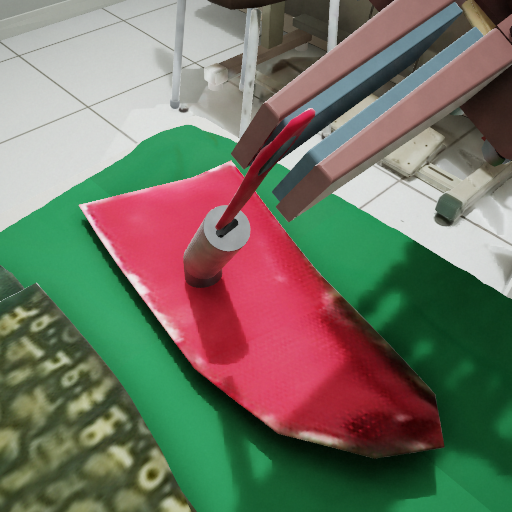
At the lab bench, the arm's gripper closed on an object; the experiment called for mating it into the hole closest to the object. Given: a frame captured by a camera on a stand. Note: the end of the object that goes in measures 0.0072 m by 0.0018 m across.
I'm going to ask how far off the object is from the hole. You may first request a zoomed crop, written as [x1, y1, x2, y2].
[170, 180, 270, 280]
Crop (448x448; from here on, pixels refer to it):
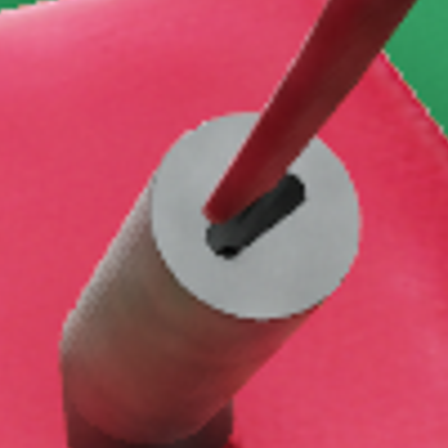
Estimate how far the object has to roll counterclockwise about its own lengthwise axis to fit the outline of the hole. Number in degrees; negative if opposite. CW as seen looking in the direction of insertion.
0
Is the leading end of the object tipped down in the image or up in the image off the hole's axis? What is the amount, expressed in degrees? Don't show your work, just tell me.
0°
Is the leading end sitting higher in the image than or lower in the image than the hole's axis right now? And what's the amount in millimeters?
2.3 mm lower
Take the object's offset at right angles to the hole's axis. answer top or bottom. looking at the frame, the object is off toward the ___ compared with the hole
bottom
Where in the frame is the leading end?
[236, 199]
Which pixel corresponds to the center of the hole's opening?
[256, 215]
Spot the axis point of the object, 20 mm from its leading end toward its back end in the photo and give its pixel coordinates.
[310, 95]
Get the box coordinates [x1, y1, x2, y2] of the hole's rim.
[205, 172, 306, 257]
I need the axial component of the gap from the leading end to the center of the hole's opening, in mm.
10.5
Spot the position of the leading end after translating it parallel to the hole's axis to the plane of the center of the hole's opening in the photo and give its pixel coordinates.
[203, 244]
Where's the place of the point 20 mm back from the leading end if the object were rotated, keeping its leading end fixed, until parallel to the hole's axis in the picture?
[312, 94]
